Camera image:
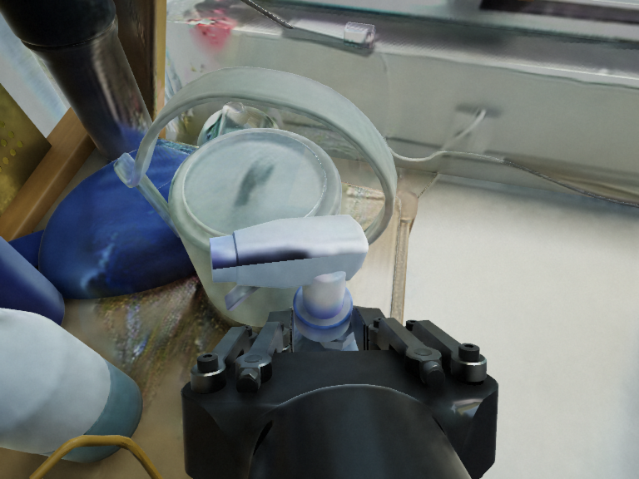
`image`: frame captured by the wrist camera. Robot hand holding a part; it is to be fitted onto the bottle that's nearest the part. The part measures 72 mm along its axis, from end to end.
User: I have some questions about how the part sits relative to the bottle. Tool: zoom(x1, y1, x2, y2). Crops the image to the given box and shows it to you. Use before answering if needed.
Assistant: zoom(230, 210, 410, 390)
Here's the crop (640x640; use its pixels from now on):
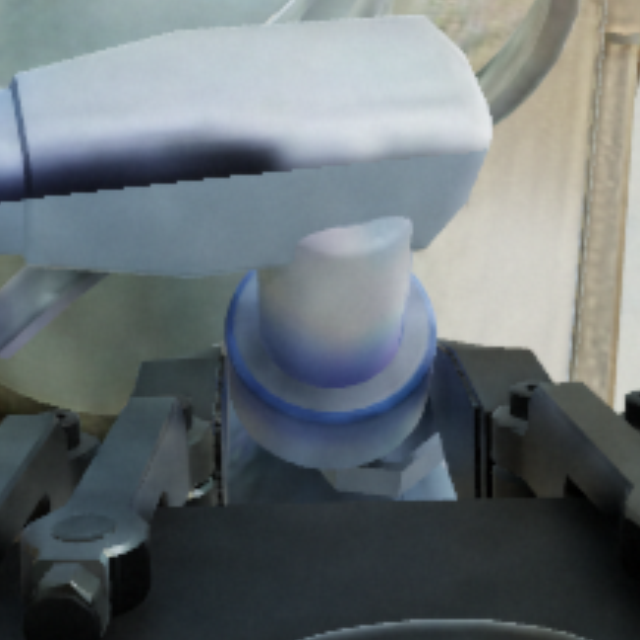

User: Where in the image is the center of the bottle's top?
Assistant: [376, 393]

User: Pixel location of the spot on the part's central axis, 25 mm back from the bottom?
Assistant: [333, 290]

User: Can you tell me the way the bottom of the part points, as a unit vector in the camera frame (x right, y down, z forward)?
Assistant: [-0.02, 0.63, 0.77]

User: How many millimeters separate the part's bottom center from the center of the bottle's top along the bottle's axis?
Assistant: 6.7 mm

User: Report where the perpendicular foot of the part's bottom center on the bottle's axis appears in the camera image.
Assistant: [378, 377]

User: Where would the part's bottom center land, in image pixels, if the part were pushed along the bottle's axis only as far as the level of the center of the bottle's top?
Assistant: [328, 391]

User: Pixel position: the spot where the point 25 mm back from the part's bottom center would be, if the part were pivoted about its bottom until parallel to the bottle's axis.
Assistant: [330, 304]

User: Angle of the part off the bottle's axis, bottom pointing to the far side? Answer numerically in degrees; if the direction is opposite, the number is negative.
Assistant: -5

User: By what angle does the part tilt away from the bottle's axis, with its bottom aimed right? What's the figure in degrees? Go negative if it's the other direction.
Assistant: 0
